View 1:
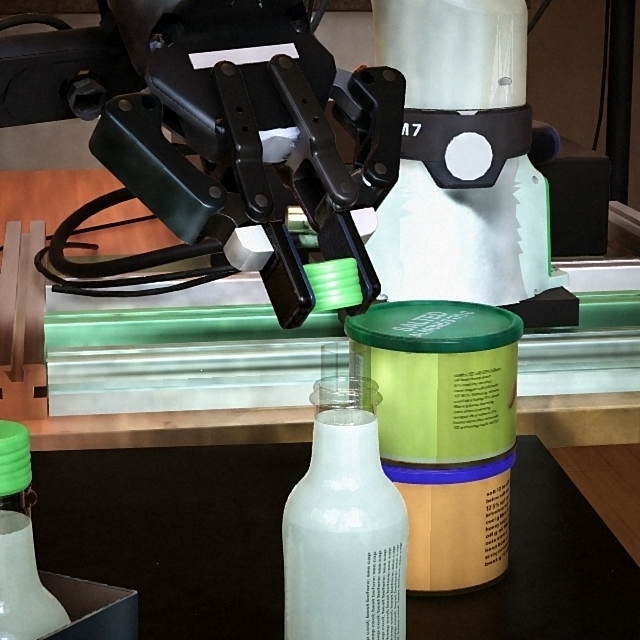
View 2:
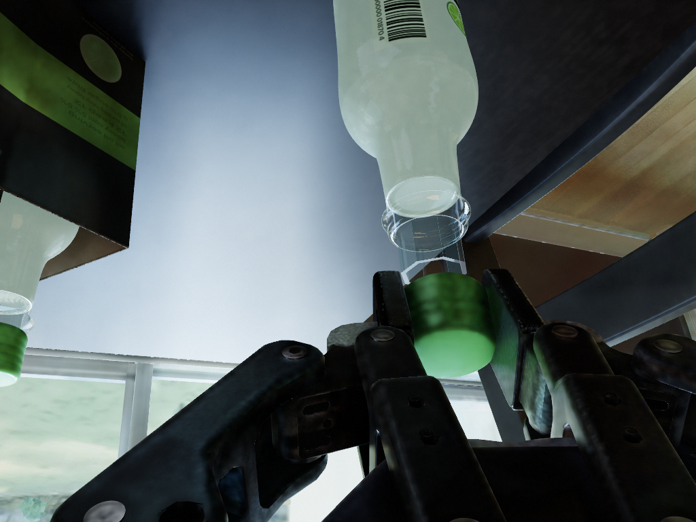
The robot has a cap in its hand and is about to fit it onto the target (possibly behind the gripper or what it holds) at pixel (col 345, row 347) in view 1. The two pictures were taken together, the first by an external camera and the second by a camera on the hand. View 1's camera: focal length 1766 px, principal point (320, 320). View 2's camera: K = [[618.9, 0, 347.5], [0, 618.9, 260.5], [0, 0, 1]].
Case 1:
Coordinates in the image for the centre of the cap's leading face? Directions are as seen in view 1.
(330, 308)
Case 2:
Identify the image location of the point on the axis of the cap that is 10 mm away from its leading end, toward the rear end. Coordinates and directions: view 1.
(326, 282)
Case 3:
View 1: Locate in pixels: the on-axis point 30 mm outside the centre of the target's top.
(346, 270)
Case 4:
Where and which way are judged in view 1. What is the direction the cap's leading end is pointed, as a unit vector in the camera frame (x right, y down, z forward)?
[0.16, 0.99, 0.05]
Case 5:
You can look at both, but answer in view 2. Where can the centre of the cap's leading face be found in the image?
(441, 300)
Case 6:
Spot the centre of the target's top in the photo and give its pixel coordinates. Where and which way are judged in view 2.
(434, 273)
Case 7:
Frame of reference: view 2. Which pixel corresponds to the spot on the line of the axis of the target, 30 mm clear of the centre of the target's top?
(448, 368)
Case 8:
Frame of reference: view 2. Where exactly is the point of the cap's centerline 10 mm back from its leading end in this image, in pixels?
(445, 330)
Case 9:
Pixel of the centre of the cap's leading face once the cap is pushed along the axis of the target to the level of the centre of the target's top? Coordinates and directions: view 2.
(434, 257)
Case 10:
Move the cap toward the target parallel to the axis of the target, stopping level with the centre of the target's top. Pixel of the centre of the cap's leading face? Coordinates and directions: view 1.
(330, 342)
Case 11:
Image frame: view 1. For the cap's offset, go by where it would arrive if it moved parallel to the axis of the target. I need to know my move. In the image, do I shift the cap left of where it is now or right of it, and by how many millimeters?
Right of it, 5.9 mm
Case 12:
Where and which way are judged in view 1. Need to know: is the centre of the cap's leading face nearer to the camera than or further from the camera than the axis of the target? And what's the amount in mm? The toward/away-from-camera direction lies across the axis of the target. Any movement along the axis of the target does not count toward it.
7.9 mm further
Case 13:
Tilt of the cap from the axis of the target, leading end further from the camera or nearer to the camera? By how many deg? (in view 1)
10.6 degrees nearer
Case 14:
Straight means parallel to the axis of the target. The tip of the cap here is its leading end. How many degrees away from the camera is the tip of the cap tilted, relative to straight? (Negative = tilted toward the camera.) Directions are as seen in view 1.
-10.6°
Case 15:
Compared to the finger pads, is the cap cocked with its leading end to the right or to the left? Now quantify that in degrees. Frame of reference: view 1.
0.2 degrees left
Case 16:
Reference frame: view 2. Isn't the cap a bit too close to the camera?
Yes
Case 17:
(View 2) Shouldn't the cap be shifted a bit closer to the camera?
No
